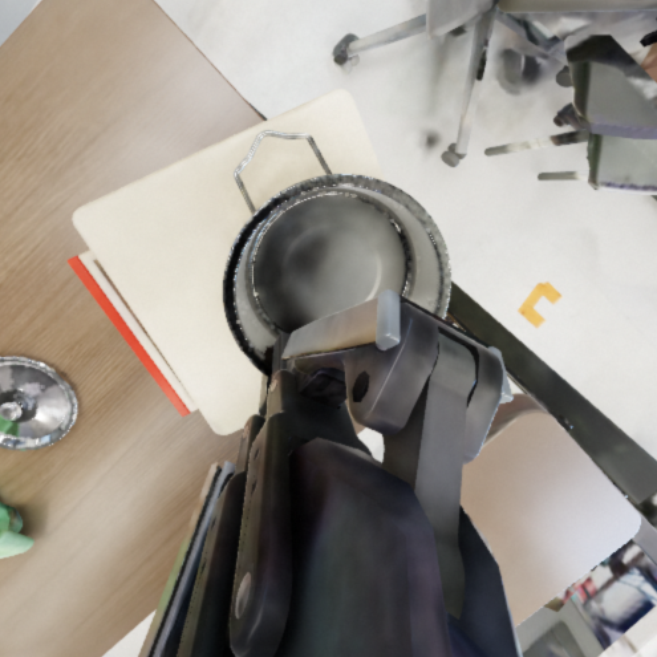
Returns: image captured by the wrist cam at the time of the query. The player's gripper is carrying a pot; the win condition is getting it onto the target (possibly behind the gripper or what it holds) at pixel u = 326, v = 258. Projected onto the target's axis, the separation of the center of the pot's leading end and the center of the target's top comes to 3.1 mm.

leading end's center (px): (332, 272)
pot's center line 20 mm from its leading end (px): (338, 284)
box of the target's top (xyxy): [173, 80, 449, 401]
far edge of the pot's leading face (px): (355, 341)
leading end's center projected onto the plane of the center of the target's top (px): (331, 271)
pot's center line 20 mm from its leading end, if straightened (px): (336, 285)
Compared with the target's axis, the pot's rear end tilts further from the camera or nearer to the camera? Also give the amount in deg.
0°
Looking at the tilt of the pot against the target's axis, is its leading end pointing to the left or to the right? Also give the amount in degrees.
left, 3°
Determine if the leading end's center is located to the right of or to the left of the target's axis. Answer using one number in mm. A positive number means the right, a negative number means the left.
+1
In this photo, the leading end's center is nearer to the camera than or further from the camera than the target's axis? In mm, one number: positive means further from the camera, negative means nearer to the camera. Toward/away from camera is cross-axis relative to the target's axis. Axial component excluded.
+8
